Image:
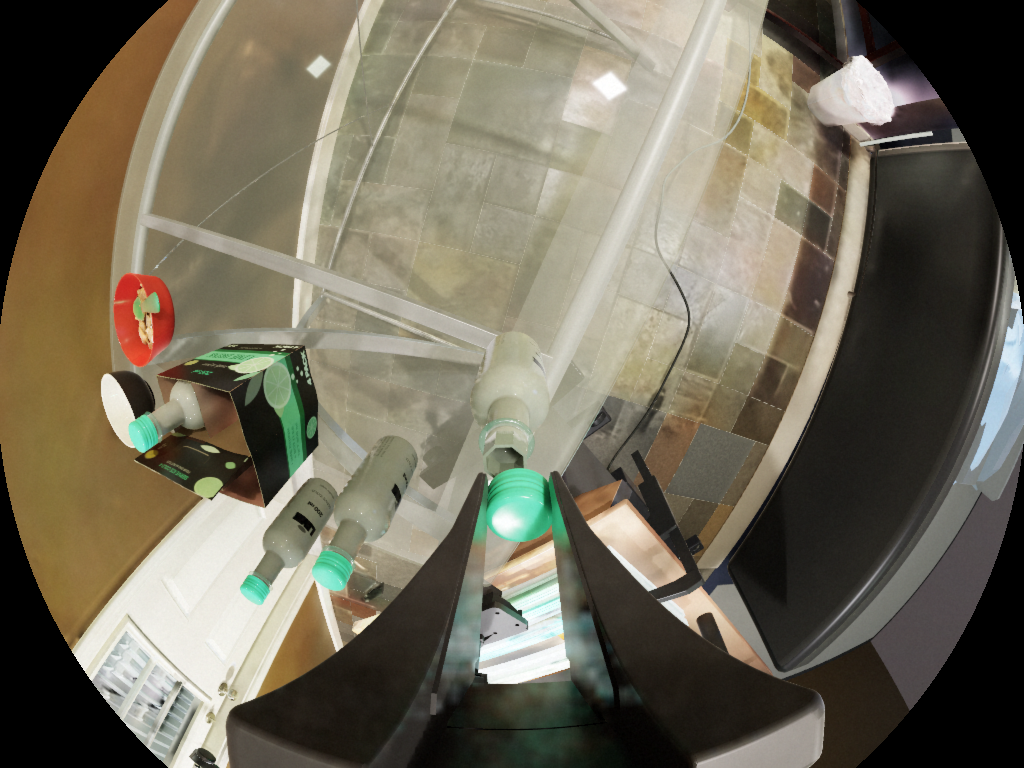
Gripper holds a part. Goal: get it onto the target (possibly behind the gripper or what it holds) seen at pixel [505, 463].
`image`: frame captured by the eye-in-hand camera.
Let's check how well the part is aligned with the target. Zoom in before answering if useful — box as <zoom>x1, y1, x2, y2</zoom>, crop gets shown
<zoom>450, 420, 570, 540</zoom>
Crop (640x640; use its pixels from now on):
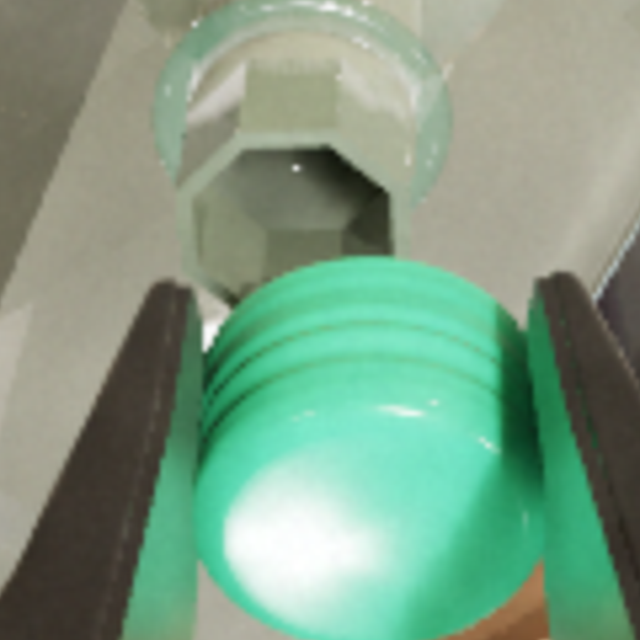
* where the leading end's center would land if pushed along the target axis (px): (370,278)
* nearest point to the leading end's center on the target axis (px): (284,342)
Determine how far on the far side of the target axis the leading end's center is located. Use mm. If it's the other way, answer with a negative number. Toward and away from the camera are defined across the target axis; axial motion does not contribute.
4.4
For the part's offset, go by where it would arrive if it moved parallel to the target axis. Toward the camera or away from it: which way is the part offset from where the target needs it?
Away
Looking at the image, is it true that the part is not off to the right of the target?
No
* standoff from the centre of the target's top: 15.2 mm
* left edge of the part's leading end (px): (198,385)
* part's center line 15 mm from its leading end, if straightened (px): (366,523)
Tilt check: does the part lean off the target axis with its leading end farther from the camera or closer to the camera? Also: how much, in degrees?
closer, 1°
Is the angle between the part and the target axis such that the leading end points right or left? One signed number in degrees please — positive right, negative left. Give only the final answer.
-1
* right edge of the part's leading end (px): (537,394)
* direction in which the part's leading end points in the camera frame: [0.01, -0.37, 0.93]
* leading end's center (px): (368,391)
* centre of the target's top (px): (293,231)
